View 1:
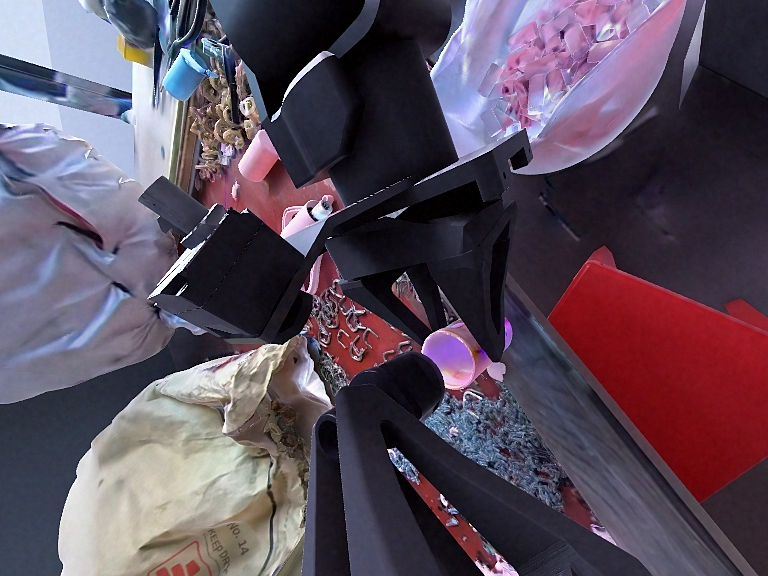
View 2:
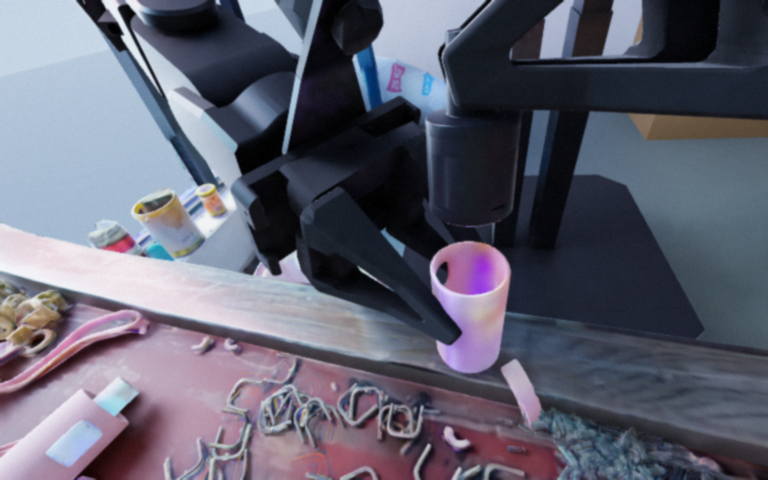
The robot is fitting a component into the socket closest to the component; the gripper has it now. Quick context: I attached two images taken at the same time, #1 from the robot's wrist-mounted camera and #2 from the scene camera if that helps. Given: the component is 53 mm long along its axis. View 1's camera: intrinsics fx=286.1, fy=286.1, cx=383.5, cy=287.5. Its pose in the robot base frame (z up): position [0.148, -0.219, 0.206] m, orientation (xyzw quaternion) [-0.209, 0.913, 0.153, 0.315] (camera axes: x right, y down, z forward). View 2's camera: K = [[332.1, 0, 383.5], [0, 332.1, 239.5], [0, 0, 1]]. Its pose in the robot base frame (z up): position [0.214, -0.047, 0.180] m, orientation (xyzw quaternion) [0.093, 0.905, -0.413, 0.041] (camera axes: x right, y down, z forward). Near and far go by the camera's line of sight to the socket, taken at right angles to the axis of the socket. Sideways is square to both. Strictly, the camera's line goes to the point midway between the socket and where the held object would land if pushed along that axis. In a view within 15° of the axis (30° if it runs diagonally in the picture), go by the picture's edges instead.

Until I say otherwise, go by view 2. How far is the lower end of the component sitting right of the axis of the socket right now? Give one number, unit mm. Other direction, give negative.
-0.2
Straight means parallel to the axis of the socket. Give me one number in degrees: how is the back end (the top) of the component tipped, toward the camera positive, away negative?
-10°
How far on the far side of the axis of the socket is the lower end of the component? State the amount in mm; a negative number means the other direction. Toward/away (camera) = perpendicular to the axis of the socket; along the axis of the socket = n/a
0.6
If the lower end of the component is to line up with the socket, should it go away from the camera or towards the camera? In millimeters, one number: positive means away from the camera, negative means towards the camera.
-0.6
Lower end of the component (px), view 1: (415, 381)
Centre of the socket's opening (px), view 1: (446, 360)
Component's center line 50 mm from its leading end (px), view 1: (337, 434)
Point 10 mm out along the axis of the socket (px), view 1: (436, 367)
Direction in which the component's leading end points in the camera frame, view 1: [0.55, -0.03, 0.84]
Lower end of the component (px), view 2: (470, 207)
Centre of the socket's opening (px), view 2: (469, 266)
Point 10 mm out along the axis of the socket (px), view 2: (469, 248)
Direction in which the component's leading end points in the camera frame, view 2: [0.12, 0.84, 0.52]
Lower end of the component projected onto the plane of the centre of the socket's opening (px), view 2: (468, 265)
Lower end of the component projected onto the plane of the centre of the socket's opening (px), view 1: (447, 359)
